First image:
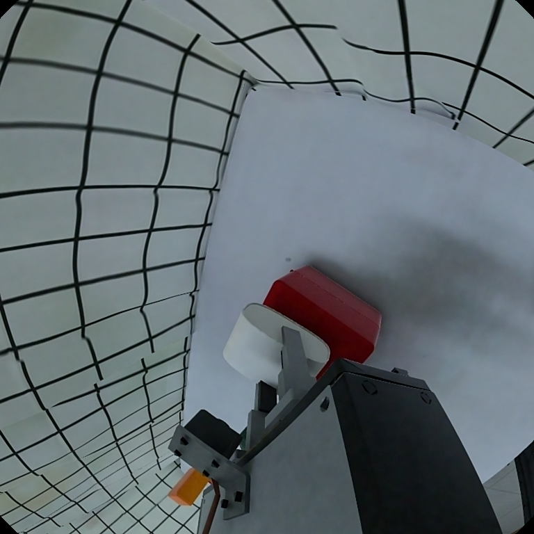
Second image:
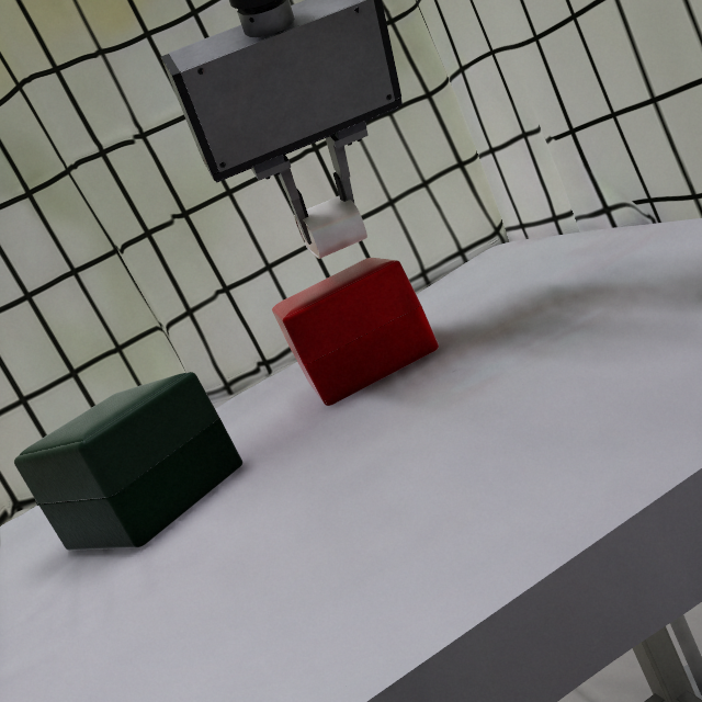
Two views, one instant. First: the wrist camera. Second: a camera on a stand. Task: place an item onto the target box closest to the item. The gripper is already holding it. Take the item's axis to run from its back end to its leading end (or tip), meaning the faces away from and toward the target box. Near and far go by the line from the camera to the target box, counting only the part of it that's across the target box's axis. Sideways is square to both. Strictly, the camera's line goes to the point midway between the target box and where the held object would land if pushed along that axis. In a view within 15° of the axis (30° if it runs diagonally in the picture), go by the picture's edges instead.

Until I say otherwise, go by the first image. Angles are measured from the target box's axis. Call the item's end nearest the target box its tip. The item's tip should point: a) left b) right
b
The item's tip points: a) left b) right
a
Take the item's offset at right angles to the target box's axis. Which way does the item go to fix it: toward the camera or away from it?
Away from the camera, 19 mm.
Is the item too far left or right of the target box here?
left
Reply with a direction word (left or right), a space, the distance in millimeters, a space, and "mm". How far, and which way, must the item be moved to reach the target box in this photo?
right 17 mm
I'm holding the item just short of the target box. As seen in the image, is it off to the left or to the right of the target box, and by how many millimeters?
To the left, 17 mm
